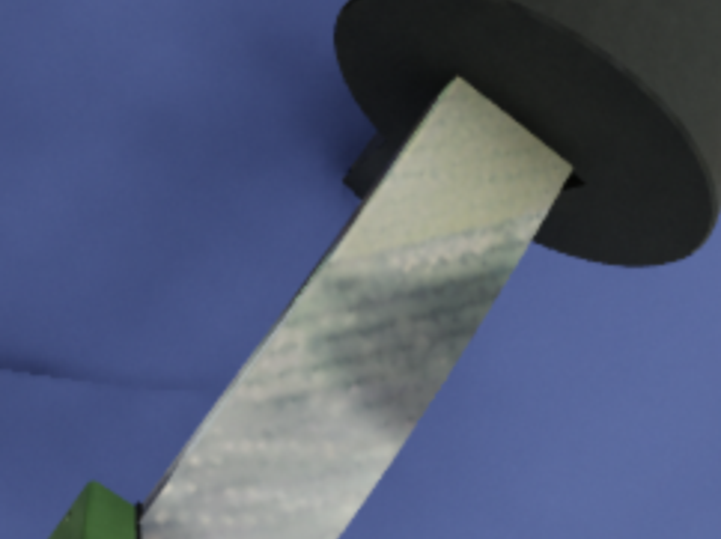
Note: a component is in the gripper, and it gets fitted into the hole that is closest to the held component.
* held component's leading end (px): (500, 132)
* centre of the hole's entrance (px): (511, 146)
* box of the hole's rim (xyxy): [438, 88, 587, 196]
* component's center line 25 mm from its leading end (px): (413, 266)
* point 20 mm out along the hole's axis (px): (446, 250)
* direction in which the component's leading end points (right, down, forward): [0.56, -0.76, 0.32]
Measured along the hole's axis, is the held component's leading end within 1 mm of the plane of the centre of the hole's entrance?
yes
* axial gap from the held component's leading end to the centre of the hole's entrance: 0.5 mm
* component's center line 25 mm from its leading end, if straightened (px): (415, 266)
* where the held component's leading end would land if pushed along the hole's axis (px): (502, 130)
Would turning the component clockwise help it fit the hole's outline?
Yes.
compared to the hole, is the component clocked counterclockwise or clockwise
counterclockwise
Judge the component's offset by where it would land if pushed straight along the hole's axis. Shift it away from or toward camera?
Away
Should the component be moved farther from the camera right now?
Yes
